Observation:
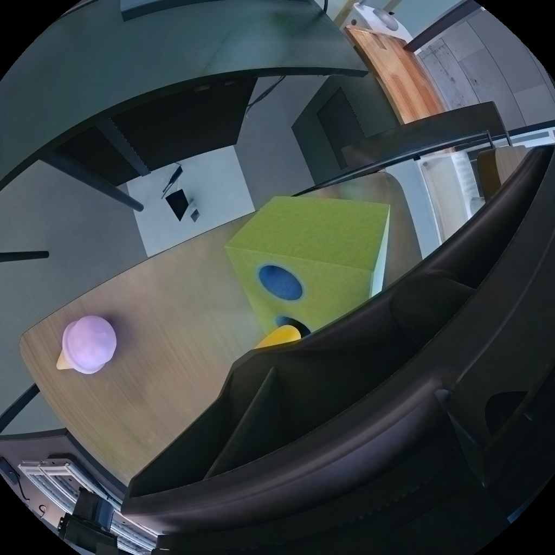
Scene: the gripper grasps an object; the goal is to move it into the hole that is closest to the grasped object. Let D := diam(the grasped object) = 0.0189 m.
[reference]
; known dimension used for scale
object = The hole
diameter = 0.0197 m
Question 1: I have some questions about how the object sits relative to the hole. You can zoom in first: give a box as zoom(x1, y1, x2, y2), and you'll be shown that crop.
zoom(240, 280, 340, 380)
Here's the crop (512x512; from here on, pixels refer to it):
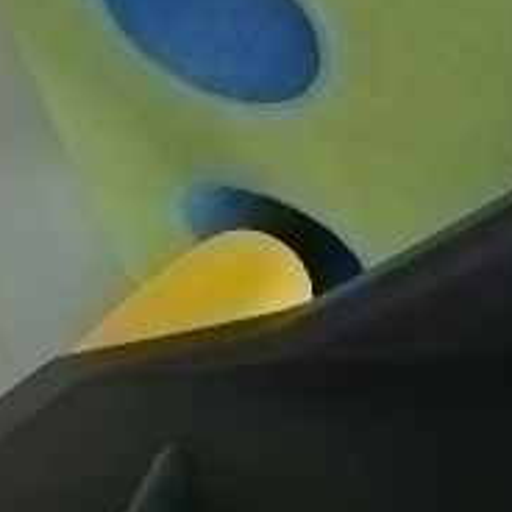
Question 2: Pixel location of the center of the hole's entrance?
(275, 250)
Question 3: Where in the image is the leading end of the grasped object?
(278, 250)
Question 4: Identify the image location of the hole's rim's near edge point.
(297, 209)
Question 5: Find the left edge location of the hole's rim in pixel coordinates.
(188, 203)
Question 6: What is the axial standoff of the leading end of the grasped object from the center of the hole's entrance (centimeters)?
0.15 cm
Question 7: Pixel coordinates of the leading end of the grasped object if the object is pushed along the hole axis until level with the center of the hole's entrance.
(285, 237)
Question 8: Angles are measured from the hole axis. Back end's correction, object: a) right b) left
a
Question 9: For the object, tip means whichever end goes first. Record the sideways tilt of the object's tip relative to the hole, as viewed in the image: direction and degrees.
Right, 7°
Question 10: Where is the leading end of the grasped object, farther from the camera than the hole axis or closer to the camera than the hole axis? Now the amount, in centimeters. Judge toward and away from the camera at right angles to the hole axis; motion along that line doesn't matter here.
Closer, 0.35 cm
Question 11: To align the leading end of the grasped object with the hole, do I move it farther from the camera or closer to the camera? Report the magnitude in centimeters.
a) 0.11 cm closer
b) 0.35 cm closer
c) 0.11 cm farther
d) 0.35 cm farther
d
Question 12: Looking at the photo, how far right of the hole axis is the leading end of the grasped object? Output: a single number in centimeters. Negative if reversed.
+0.02
